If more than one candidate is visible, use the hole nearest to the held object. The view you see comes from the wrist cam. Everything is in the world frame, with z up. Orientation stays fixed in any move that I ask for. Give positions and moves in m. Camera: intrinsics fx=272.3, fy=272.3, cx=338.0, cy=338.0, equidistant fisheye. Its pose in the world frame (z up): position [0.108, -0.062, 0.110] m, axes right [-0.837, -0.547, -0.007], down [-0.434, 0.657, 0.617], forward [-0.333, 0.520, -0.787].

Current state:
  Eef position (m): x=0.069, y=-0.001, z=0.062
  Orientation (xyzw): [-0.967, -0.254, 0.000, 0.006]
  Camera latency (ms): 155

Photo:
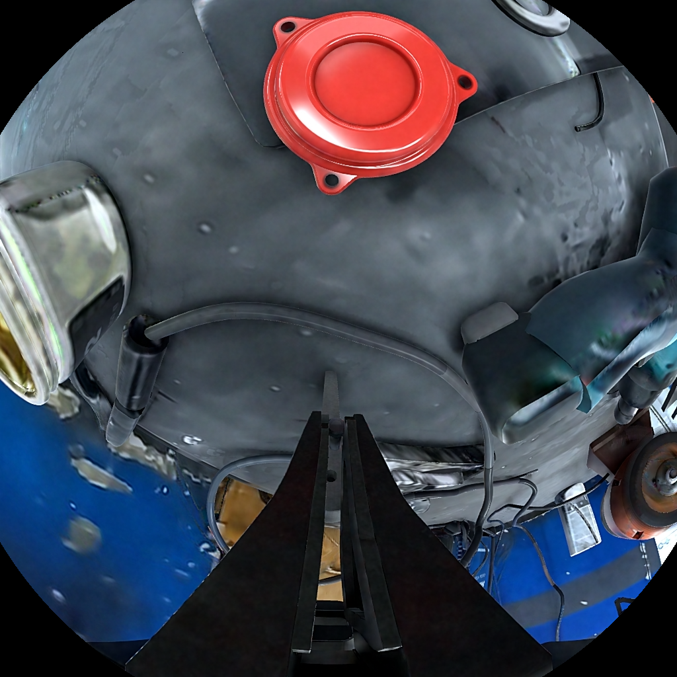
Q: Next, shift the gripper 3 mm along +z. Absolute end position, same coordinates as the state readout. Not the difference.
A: x=0.069, y=-0.001, z=0.065
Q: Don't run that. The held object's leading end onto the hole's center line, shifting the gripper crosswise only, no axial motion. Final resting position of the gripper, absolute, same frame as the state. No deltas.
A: x=0.070, y=-0.001, z=0.062
